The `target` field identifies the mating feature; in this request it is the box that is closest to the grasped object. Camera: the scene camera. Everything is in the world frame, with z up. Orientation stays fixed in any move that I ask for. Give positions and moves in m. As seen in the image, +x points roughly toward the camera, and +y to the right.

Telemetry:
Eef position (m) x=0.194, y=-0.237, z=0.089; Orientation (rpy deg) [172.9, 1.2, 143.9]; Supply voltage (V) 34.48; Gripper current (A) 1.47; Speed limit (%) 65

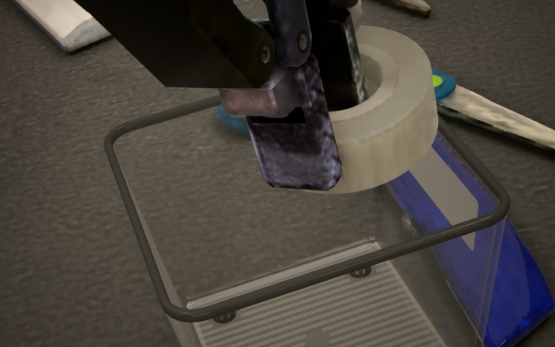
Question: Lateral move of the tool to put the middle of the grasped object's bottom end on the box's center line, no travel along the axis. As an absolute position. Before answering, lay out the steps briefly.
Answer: Now at x=0.194, y=-0.237, z=0.089
Move by x=0.004, y=-0.019, z=0.000
x: 0.194 + 0.004 = 0.198
y: -0.237 - 0.019 = -0.256
z: 0.089 + 0.000 = 0.089
=> x=0.198, y=-0.256, z=0.089

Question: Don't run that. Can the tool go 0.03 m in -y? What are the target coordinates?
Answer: x=0.194, y=-0.267, z=0.089

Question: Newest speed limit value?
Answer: 65%
